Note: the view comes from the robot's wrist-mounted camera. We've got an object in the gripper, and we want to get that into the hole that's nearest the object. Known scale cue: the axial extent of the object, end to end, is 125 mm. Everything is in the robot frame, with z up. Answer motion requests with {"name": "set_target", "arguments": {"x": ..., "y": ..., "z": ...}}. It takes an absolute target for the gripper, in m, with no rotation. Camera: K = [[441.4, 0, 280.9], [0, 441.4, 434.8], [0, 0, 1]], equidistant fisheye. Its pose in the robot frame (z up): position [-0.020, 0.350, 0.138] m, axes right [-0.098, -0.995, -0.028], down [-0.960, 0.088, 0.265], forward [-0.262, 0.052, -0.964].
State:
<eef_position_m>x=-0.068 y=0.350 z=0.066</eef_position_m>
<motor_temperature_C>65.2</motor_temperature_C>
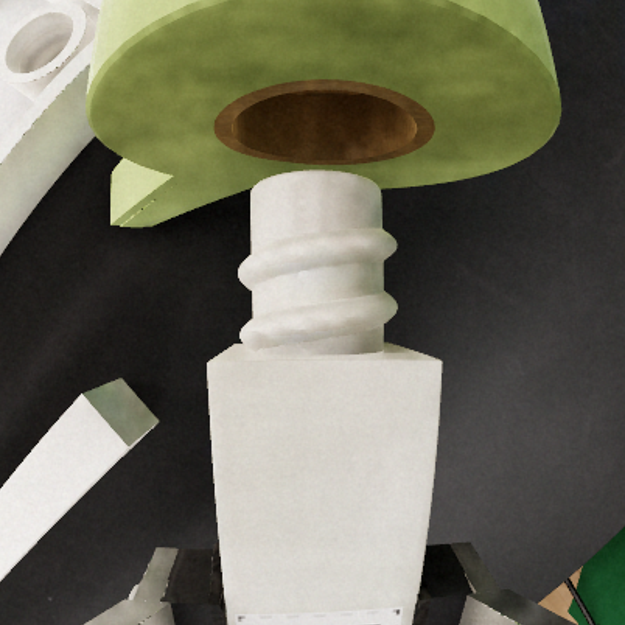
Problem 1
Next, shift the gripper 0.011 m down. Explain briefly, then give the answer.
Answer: Now at x=-0.068 y=0.350 z=0.066
Move by x=0.000 y=0.000 z=-0.011
x: -0.068 + 0.000 = -0.068
y: 0.350 + 0.000 = 0.350
z: 0.066 - 0.011 = 0.055
=> {"name": "set_target", "arguments": {"x": -0.068, "y": 0.350, "z": 0.055}}
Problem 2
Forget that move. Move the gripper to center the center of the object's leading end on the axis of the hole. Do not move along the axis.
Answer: {"name": "set_target", "arguments": {"x": -0.068, "y": 0.348, "z": 0.066}}
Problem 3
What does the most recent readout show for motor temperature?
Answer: 65.2 C
